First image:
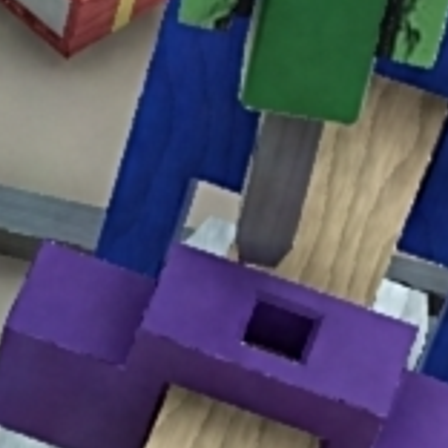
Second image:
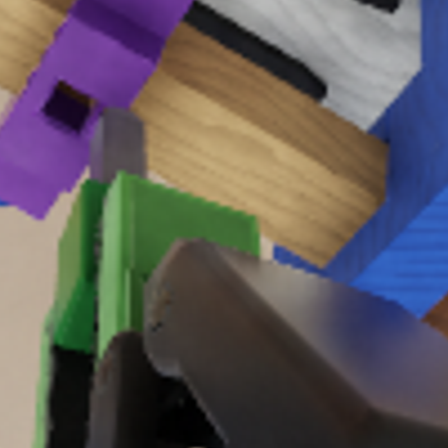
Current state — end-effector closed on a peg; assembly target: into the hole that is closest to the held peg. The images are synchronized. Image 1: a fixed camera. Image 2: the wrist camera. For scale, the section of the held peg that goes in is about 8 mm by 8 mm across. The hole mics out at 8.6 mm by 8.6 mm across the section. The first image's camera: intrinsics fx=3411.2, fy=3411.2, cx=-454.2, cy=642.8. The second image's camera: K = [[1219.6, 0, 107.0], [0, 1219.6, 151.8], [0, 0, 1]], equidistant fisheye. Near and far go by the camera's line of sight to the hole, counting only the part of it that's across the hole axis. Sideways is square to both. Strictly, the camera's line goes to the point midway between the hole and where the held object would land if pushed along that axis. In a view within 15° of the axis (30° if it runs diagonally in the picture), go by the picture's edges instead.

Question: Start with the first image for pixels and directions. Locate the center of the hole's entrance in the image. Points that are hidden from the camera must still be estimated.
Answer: (279, 326)
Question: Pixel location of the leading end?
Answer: (258, 256)
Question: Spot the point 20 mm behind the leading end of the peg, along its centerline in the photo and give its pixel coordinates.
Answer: (287, 138)
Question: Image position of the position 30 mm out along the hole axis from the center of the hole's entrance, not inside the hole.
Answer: (333, 180)
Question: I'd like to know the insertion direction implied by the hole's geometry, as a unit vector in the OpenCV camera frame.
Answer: [-0.06, 0.56, 0.82]
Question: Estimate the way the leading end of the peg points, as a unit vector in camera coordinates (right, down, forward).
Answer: [-0.05, 0.72, 0.69]
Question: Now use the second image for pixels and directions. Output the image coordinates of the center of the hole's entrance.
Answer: (68, 109)
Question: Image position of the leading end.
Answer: (117, 118)
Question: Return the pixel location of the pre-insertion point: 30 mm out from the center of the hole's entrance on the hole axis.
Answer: (26, 211)
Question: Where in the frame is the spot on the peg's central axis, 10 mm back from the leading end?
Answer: (117, 152)
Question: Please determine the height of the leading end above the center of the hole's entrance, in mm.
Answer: 3.6
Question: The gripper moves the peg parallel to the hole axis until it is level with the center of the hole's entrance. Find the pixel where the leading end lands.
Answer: (121, 107)
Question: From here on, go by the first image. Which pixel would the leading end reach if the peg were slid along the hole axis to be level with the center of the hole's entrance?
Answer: (252, 273)
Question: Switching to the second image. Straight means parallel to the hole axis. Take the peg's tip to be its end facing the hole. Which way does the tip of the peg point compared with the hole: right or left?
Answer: Left
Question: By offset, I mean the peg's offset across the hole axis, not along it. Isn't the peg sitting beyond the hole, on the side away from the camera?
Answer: No
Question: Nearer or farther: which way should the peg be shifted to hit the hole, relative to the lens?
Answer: Farther
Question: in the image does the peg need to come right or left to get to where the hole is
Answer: left
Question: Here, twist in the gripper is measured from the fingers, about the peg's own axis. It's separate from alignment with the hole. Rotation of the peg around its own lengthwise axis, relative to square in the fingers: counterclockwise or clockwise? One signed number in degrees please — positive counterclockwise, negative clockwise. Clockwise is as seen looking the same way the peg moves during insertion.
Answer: 5
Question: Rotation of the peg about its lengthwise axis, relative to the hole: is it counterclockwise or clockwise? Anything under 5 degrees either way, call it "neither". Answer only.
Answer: counterclockwise
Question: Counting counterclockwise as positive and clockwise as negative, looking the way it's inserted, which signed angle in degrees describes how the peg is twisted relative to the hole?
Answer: 11°
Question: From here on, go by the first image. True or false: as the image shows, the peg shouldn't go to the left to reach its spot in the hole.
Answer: True
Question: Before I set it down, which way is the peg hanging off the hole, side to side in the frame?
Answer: Left
